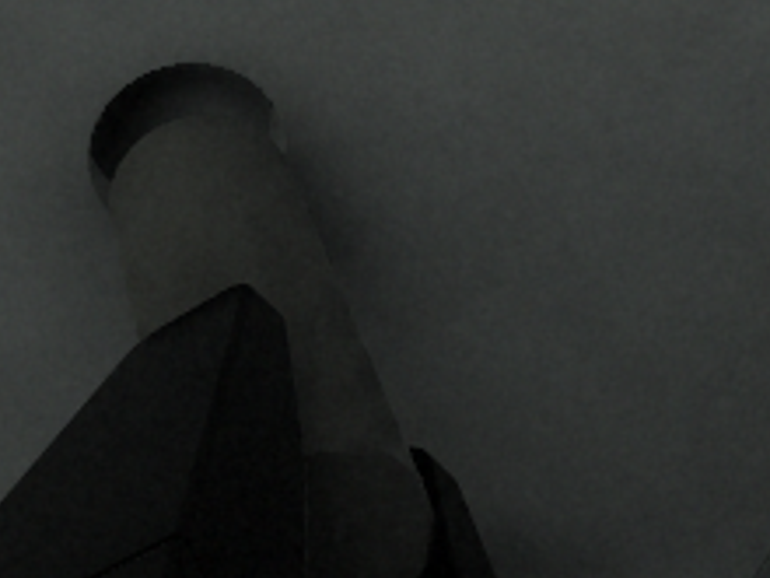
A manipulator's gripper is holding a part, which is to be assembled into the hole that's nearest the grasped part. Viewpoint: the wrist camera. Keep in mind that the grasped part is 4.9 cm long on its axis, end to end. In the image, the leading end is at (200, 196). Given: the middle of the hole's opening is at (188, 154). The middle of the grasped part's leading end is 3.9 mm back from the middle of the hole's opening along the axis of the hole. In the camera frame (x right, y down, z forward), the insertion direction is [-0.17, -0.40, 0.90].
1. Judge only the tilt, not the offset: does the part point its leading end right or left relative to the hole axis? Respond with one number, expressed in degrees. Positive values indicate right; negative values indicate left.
-1

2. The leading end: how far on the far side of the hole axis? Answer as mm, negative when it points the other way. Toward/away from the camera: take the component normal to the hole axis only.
2.2

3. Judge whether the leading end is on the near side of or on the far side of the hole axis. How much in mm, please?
Far side, 2.2 mm
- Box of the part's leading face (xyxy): [108, 112, 291, 277]
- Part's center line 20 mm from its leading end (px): (239, 315)
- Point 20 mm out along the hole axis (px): (219, 267)
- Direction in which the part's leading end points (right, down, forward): [-0.19, -0.39, 0.90]
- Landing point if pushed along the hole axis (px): (195, 175)
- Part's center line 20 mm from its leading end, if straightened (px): (234, 316)
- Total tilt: 1°
